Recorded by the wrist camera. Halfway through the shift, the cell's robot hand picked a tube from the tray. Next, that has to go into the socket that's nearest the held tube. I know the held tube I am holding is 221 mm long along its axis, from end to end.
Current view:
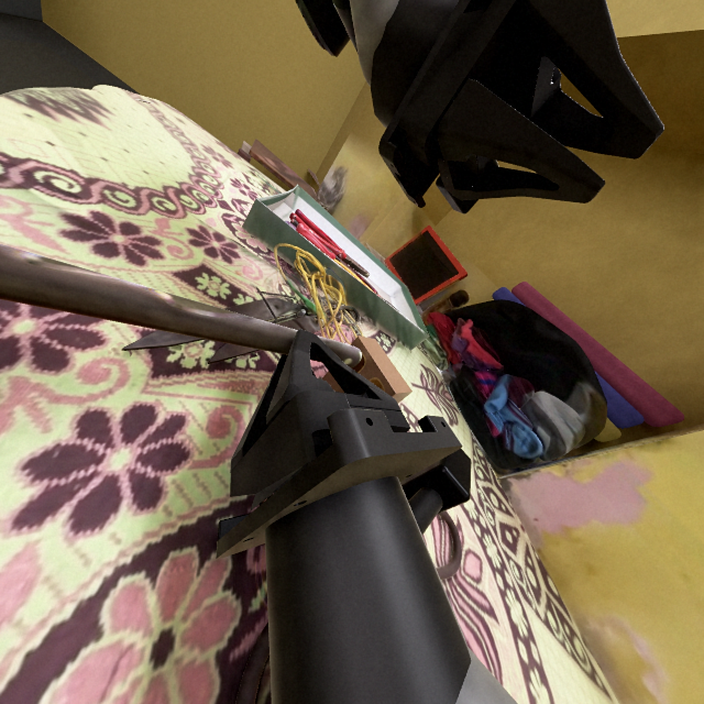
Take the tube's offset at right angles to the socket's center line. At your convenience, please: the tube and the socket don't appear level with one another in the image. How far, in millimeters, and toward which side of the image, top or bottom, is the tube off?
Toward the top, 4.1 mm

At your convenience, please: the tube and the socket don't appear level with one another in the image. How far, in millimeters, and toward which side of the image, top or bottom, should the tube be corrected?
Toward the bottom, 4.1 mm

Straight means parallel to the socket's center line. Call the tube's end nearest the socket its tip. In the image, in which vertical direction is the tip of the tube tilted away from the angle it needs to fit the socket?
Down

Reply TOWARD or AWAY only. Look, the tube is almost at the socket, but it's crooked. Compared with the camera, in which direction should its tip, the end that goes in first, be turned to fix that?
AWAY
